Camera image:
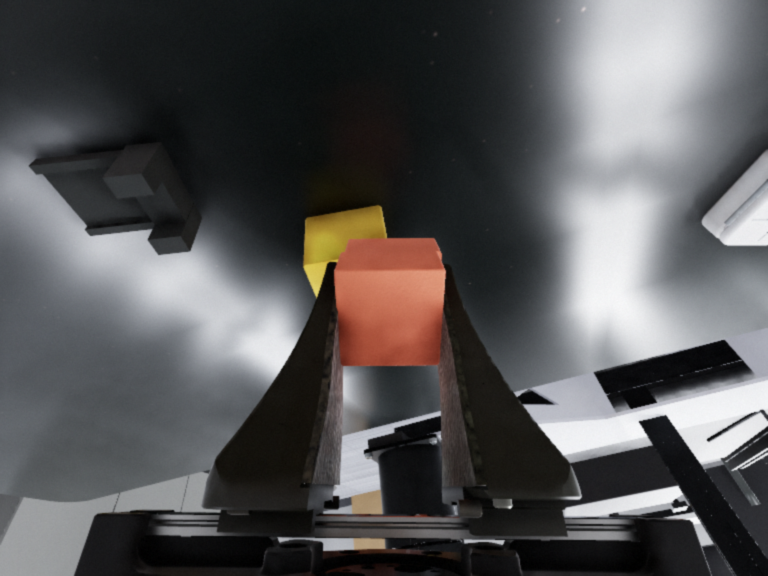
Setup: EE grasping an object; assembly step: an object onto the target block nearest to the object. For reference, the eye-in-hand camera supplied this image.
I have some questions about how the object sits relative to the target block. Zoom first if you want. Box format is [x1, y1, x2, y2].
[230, 120, 490, 380]
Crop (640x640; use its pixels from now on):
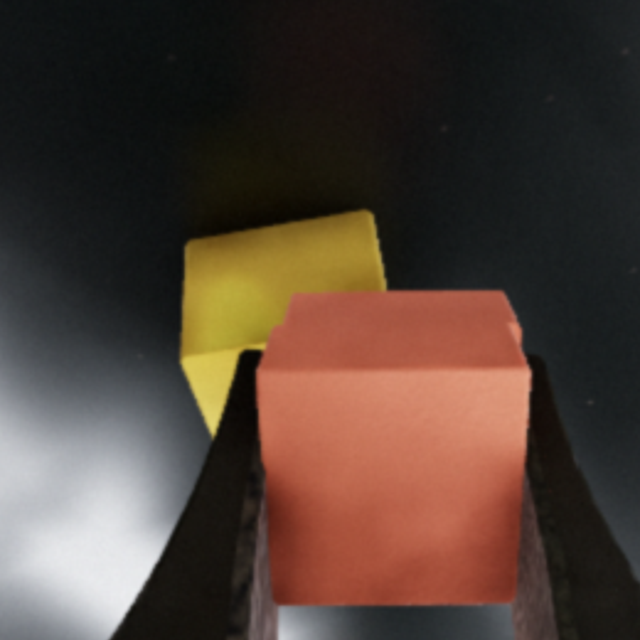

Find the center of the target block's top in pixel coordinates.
[304, 407]

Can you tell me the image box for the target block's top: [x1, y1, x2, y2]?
[176, 319, 413, 481]

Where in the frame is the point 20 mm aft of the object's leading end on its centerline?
[401, 450]

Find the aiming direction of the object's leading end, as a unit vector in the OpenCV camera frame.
[0.00, -0.41, 0.91]

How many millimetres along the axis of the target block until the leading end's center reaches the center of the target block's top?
9.1 mm

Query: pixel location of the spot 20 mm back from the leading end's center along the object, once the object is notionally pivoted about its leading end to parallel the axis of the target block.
[415, 494]

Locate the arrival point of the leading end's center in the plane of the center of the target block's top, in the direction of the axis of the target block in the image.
[391, 355]

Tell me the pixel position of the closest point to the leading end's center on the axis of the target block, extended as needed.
[307, 447]

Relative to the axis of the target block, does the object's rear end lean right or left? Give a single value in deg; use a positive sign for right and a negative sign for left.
-5

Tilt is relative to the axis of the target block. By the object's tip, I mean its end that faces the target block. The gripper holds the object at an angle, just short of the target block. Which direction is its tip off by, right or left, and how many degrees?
Right, 5 degrees

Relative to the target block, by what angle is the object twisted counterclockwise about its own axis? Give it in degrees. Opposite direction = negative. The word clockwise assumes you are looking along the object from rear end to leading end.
-8

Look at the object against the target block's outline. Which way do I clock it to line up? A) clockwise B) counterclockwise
B

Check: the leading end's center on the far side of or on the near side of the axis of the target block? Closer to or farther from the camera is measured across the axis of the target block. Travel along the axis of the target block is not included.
near side

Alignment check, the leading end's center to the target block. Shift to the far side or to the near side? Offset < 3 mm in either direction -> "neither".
far side

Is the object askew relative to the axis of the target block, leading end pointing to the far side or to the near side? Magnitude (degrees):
far side, 25 degrees

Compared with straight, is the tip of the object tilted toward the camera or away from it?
The tip is tilted 25° away from the camera.
